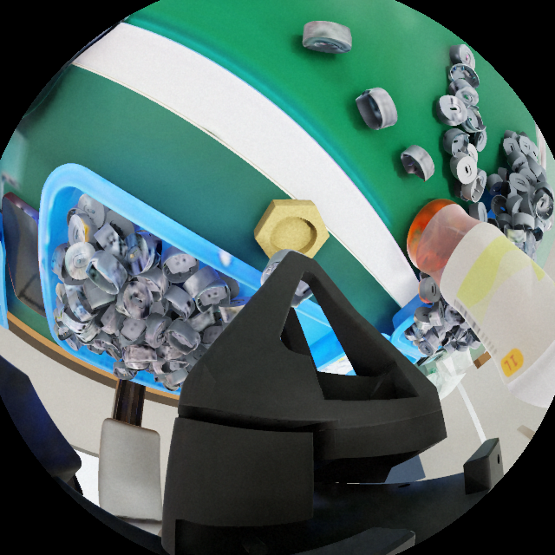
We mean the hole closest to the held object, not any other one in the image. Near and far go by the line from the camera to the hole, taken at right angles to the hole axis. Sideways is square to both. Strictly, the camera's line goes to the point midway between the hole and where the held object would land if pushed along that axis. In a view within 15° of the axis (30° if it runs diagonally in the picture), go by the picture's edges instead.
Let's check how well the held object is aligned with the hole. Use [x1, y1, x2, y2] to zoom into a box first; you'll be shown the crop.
[210, 190, 340, 320]
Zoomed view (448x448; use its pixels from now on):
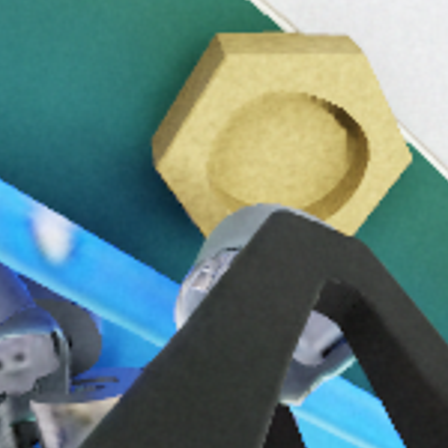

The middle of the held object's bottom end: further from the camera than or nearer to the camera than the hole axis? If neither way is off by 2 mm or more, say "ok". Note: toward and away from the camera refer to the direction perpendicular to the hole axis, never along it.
Nearer

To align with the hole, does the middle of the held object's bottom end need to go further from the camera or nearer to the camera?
Further

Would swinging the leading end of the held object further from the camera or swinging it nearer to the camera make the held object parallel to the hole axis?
Nearer

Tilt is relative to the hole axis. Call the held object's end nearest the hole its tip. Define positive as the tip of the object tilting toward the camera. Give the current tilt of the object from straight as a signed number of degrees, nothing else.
-14

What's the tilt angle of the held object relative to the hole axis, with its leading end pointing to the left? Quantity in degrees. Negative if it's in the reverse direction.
-19

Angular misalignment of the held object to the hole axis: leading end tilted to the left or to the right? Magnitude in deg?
Right, 19°
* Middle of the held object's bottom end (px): (286, 283)
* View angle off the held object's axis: 33°
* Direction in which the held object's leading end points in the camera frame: [0.24, -0.54, 0.81]
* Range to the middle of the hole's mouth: 14.4 cm
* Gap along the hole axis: 38.3 mm
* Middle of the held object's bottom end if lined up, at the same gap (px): (343, 282)
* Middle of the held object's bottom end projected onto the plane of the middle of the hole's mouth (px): (243, 163)
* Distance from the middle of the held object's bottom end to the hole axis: 9.4 mm
